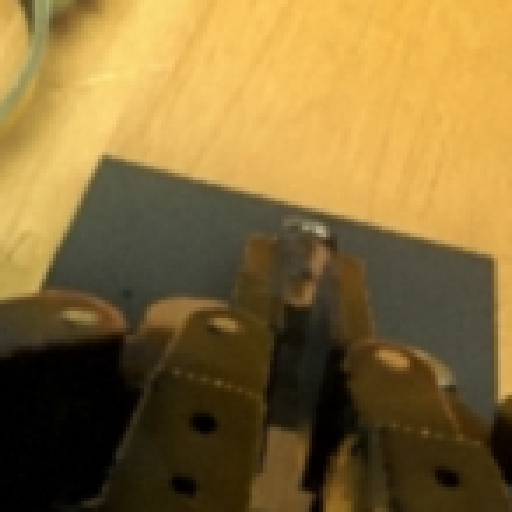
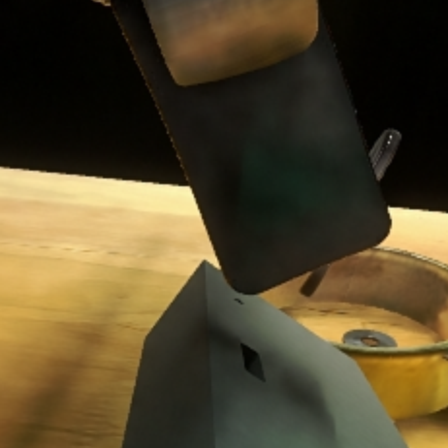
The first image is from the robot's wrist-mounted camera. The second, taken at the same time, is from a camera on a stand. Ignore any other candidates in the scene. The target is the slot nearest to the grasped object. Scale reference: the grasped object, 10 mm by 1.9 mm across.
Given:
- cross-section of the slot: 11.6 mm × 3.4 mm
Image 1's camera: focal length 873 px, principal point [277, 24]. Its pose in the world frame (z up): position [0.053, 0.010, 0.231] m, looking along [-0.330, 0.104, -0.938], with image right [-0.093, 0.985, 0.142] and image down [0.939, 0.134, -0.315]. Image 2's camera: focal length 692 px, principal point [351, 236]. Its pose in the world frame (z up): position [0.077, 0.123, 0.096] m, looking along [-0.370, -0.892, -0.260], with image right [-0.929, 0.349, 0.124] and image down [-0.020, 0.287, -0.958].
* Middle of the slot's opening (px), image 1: [276, 333]
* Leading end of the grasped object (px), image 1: [288, 298]
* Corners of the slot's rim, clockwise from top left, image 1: [249, 317], [307, 333], [304, 348], [246, 333]
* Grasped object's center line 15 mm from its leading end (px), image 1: [302, 258]
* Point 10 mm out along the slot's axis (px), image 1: [285, 303]
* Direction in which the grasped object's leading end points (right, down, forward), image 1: [-0.15, 0.68, 0.72]
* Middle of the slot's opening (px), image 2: [252, 361]
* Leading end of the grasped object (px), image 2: [302, 292]
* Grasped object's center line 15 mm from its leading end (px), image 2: [355, 199]
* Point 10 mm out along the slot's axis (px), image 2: [294, 304]
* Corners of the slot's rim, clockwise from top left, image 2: [240, 341], [258, 353], [266, 383], [245, 370]
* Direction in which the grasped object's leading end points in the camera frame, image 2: [-0.49, 0.87, 0.07]
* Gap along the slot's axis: 12 mm
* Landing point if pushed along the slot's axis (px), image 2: [251, 360]
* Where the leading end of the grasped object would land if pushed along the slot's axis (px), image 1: [277, 334]
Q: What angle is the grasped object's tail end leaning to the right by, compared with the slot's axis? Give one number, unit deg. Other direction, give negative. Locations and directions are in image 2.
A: -7.1
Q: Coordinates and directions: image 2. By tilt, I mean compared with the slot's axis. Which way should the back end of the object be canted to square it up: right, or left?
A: It should be canted right.
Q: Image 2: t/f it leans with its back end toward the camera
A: true
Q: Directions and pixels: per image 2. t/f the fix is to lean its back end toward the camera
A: false
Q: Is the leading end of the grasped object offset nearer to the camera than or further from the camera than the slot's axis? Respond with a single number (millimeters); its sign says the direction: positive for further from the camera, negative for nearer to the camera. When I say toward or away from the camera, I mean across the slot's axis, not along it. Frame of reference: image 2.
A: 0
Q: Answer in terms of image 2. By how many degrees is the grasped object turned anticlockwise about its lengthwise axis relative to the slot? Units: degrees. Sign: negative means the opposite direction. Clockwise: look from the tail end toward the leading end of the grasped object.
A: -7.5
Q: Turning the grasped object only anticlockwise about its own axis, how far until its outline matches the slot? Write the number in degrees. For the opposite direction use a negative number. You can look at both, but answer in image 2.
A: +7.5
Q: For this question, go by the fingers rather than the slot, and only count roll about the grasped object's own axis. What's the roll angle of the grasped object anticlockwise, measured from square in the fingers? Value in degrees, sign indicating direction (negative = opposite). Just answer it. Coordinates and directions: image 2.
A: -10.1
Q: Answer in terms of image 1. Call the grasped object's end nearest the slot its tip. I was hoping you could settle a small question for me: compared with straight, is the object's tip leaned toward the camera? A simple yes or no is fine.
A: No
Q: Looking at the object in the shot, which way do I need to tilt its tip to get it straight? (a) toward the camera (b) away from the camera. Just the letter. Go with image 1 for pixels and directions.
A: a
